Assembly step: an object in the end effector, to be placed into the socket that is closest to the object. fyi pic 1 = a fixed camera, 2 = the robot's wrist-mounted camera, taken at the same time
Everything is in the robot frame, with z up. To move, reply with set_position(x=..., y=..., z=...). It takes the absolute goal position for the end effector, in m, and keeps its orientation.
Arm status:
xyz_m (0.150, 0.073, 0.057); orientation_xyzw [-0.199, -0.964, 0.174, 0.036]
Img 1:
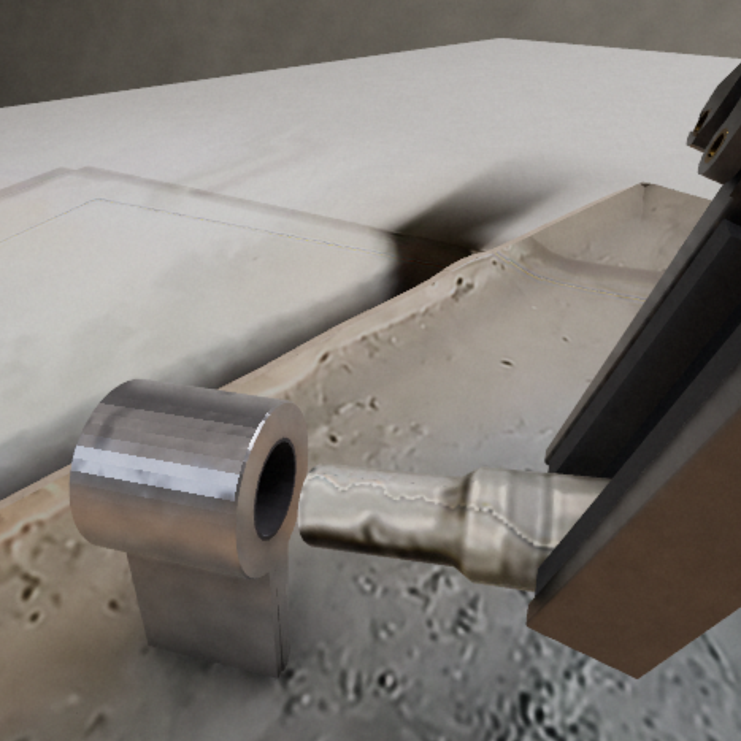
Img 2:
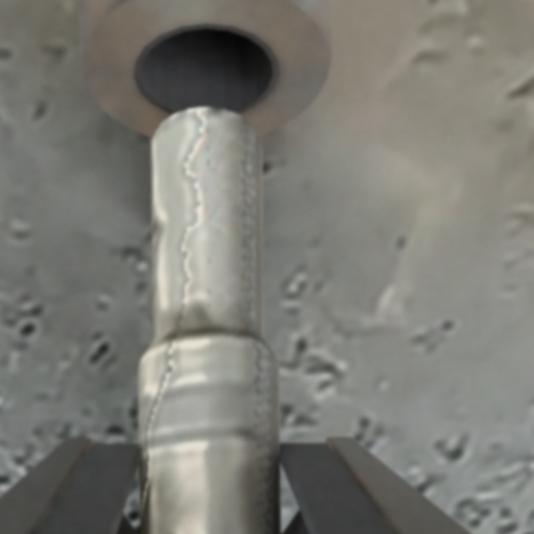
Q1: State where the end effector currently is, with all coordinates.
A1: (0.150, 0.073, 0.057)
